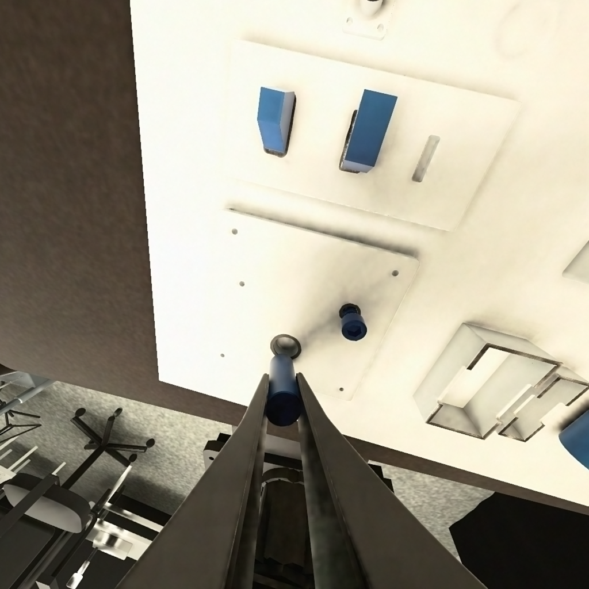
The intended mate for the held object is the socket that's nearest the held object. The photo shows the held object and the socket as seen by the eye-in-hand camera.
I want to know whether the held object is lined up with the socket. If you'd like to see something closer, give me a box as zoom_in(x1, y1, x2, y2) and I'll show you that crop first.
zoom_in(200, 290, 390, 480)
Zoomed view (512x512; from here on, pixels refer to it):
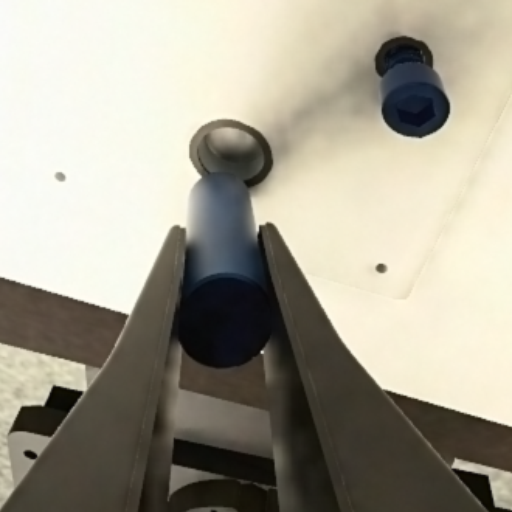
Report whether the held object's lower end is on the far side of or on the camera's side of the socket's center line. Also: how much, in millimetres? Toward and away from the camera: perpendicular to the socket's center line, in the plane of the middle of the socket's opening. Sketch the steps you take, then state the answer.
Leading end at (219, 202), socket at (230, 156)
Gap along the axis ≈ 5.0 mm
Pushed straight in, it lands at (223, 188)
Its miss has a component of 33.0 px away from the camera
Scale that way ≈ 3.08 px/mm
Offset = 33.0 / 3.08 = 10.7 mm
Answer: 10.7 mm to the far side
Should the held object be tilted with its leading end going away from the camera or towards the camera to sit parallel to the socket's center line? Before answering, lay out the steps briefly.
If it were straight, the held object would be seen about 44° from end-on
It's seen about 21° from end-on
Its back end leans 44 - 21 = 23° towards the camera, so its leading end points away from the camera
Answer: towards
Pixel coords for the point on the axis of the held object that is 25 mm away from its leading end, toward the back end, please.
(221, 248)
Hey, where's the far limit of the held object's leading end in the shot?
(212, 232)
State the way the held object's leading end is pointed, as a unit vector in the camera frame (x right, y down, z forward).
[-0.08, -0.04, 1.00]
